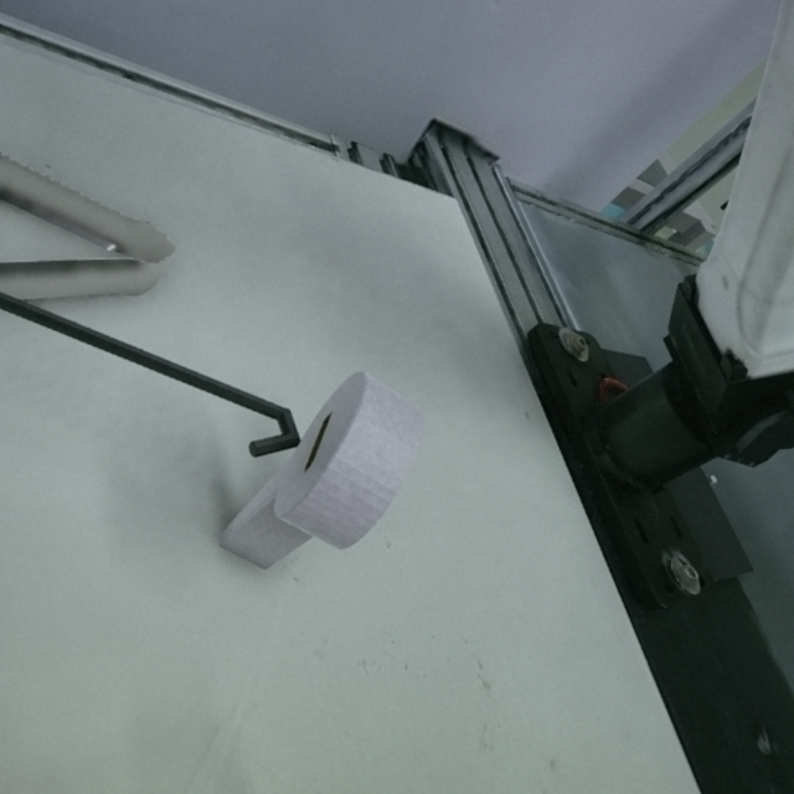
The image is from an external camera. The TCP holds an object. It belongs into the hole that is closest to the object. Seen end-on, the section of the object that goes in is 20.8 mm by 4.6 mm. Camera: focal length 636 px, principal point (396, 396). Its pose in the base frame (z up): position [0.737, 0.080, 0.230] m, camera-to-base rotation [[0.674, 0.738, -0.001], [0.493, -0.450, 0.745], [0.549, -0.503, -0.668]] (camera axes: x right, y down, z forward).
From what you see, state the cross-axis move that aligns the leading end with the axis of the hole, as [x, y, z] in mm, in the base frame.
[-0.7, 1.8, 2.5]
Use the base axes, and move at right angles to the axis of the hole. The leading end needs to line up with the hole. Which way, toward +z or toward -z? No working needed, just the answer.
+z
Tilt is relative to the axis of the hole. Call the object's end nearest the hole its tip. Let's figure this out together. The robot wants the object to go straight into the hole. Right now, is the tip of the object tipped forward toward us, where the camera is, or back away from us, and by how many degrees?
Forward toward us, 6 degrees.
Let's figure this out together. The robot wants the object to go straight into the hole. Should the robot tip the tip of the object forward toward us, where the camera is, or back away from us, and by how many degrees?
Back away from us, 6 degrees.
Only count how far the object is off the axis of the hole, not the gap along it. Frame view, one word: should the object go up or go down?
up
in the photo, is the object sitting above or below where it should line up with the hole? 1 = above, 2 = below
2
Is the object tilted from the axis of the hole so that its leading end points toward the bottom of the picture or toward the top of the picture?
up
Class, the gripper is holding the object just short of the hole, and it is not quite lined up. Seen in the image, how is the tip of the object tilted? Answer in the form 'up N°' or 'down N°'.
up 8°
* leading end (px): (300, 442)
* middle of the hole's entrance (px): (318, 441)
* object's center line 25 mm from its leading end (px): (221, 411)
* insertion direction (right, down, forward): [0.81, 0.52, 0.28]
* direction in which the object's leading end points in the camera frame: [0.90, 0.39, 0.19]
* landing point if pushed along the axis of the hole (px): (312, 449)
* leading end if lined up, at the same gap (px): (305, 434)
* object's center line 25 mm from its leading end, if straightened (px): (227, 400)
